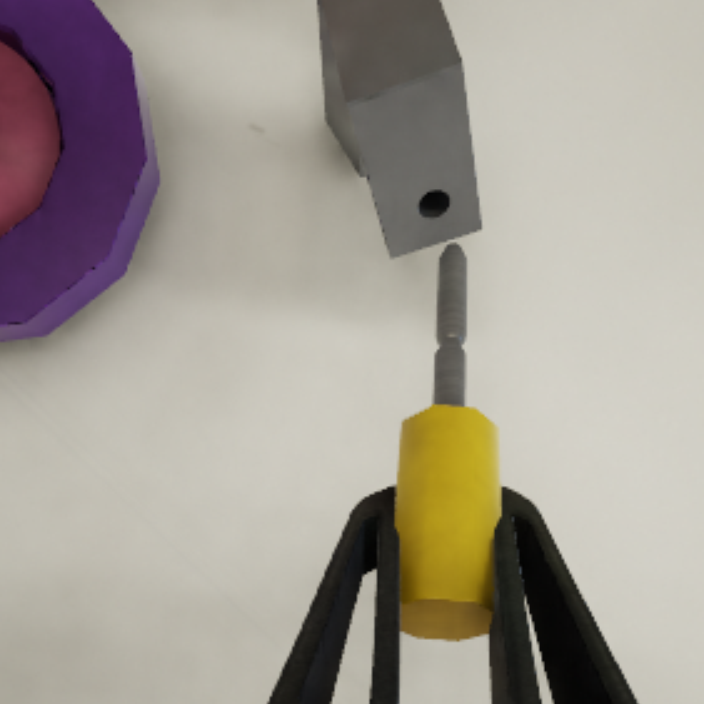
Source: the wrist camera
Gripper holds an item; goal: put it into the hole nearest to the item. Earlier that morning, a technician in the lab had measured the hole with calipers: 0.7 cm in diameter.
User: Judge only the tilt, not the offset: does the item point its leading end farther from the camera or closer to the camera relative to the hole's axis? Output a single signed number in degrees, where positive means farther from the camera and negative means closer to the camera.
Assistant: 7
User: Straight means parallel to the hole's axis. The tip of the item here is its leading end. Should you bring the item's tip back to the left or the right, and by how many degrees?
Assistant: The left, 12°
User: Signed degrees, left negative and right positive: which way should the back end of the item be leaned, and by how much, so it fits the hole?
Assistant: +12°
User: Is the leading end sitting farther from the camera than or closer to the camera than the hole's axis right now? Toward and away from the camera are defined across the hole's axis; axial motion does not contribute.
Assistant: Farther
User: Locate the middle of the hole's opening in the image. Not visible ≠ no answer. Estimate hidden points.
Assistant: [434, 204]
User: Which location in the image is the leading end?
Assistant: [453, 248]
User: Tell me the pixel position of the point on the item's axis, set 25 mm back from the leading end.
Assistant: [450, 339]
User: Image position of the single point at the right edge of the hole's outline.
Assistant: [449, 198]
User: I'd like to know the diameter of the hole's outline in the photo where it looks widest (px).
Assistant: 34
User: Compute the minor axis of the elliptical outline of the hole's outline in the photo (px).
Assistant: 26
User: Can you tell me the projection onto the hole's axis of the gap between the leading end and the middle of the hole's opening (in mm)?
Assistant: 12
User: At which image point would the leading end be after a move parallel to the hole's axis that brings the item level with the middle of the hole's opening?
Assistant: [441, 209]
